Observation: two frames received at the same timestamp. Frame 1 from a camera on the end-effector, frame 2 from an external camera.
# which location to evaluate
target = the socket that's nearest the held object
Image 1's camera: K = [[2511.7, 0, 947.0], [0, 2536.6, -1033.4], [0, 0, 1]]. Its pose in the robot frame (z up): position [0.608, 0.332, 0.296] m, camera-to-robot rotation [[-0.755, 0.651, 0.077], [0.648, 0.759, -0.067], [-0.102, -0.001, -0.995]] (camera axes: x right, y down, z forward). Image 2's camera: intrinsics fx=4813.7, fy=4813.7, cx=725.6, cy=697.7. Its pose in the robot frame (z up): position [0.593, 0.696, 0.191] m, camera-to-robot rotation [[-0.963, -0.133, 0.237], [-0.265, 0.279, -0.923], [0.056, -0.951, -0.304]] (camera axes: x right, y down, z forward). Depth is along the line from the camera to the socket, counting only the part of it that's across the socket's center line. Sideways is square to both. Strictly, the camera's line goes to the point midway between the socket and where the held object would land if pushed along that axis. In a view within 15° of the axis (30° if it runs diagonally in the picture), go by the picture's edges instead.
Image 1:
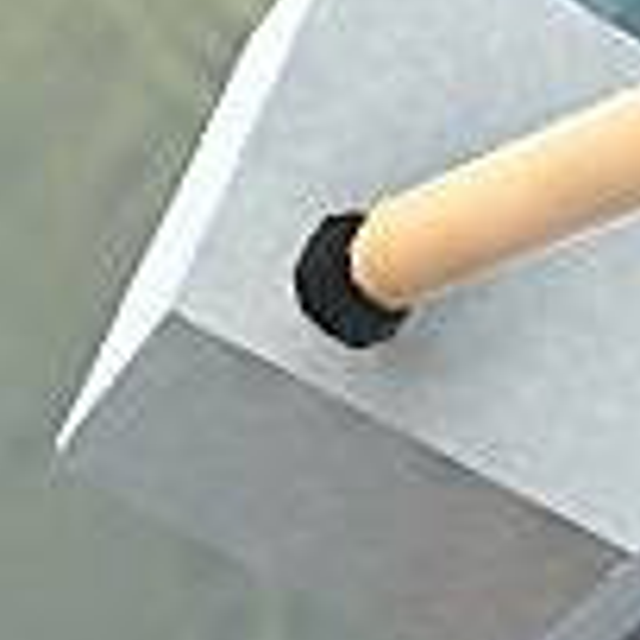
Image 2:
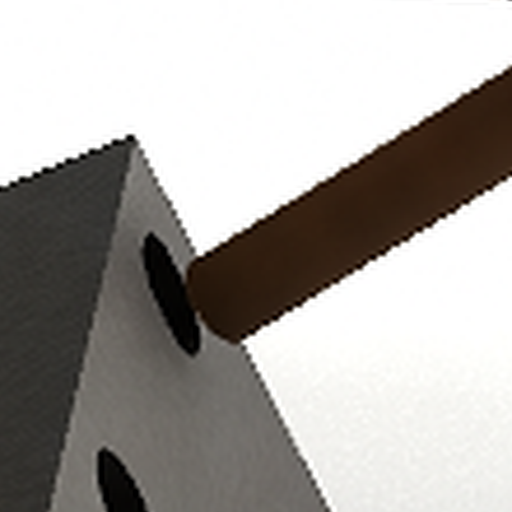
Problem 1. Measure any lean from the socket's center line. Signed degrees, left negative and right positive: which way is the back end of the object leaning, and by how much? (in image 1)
+11.7°
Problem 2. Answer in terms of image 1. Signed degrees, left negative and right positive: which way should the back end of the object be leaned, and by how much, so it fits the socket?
-11.7°
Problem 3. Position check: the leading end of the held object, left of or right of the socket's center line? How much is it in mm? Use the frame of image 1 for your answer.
right, 0.9 mm
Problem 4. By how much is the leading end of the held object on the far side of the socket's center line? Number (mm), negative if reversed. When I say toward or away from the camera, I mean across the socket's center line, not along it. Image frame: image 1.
1.7
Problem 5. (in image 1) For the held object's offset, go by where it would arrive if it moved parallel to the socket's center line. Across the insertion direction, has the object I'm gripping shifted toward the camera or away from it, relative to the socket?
It has shifted away from the camera.
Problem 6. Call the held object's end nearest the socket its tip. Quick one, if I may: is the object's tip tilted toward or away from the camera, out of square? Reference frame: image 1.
Away
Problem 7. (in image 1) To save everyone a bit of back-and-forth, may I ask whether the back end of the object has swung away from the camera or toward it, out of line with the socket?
Toward
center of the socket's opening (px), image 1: (356,278)
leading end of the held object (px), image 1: (391,256)
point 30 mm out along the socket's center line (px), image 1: (523,84)
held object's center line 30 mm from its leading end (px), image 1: (578,176)
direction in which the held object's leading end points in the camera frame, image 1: [-0.58, 0.51, 0.64]
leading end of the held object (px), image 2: (208,305)
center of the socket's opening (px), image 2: (171,295)
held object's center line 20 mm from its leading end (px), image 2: (417,178)
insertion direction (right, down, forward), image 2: [-0.92, 0.34, 0.18]
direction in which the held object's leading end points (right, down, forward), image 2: [-0.81, 0.43, 0.40]
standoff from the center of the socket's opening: 2.5 mm
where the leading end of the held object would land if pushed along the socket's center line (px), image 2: (177,317)
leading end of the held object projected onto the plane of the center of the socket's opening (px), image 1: (378,271)
